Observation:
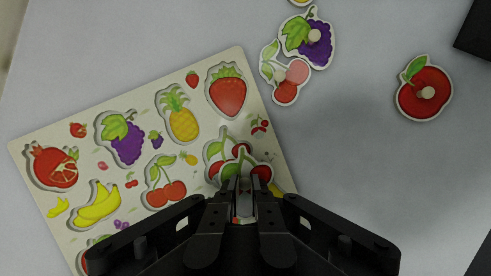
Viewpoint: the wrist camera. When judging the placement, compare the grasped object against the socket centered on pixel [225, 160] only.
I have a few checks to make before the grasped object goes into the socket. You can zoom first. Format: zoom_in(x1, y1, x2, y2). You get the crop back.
zoom_in(160, 80, 340, 260)
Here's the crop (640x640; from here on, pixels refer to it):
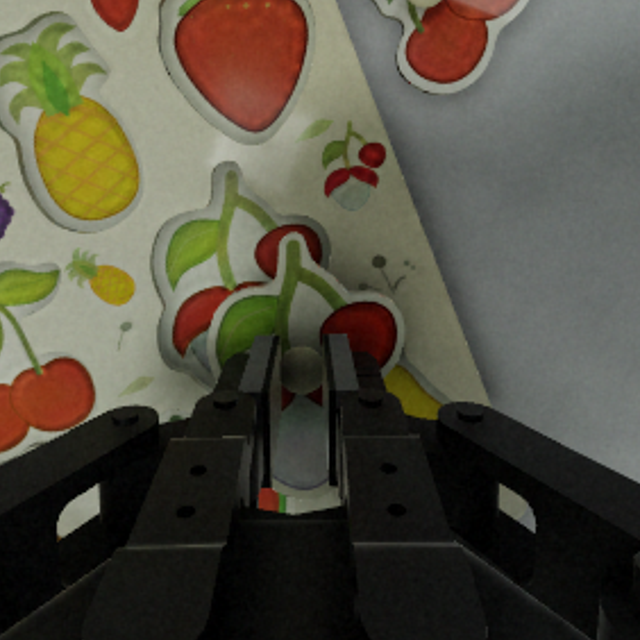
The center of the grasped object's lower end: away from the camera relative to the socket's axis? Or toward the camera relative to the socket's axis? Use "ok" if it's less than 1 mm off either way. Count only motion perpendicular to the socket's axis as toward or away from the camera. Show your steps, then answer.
Leading end at (297, 366), socket at (233, 286)
Gap along the axis ≈ 18.8 mm
Pushed straight in, it lands at (299, 345)
Its miss has a component of 37.1 px away from the camera
Scale that way ≈ 3.02 px/mm
Offset = 37.1 / 3.02 = 12.3 mm
Final answer: Away
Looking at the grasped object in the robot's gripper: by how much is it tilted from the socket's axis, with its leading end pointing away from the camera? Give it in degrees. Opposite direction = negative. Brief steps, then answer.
If it were straight, the grasped object would be seen about 20° from end-on
It's seen about 20° from end-on
Its back end leans 20 - 20 = 0°
Final answer: 0
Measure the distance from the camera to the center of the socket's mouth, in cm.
18.6 cm
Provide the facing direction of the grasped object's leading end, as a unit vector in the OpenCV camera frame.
[0.01, -0.07, 1.00]
